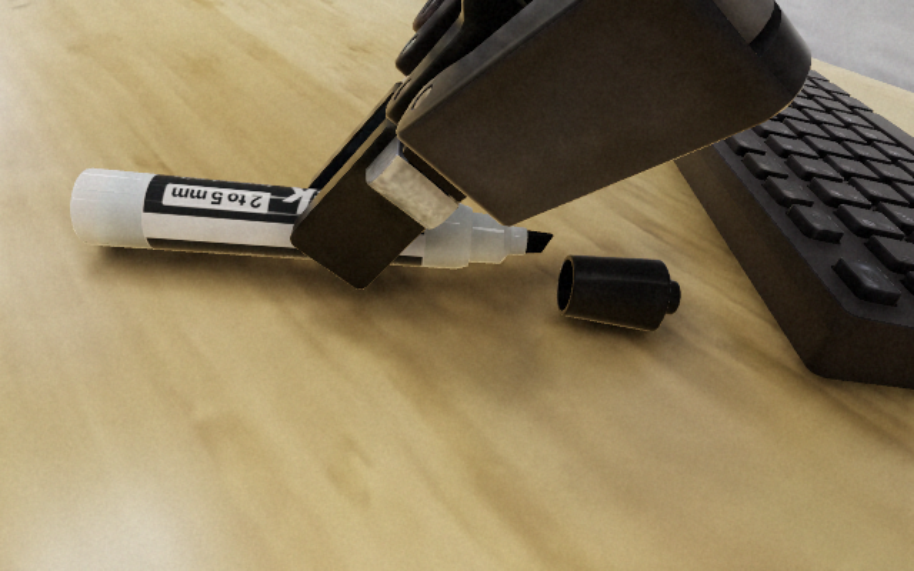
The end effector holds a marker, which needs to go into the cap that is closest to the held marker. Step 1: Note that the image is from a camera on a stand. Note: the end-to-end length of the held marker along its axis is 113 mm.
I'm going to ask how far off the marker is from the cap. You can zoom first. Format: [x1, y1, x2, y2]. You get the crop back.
[410, 130, 610, 330]
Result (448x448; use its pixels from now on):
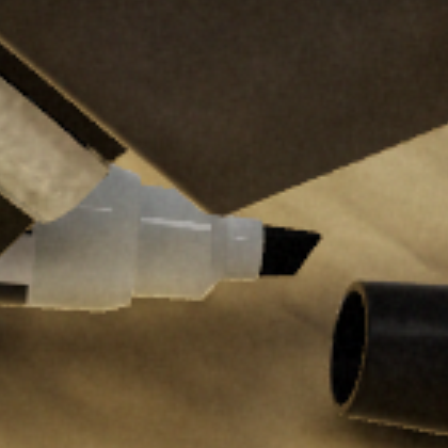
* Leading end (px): (319, 247)
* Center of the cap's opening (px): (347, 347)
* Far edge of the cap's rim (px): (333, 343)
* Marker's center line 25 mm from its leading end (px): (96, 229)
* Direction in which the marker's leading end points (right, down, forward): [1.00, 0.08, 0.06]
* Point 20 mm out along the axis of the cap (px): (172, 326)
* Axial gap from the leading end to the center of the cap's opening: 4.7 mm
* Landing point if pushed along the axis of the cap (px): (359, 252)
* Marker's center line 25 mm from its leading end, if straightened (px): (97, 219)

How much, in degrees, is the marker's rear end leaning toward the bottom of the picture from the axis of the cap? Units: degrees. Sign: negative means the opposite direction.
2
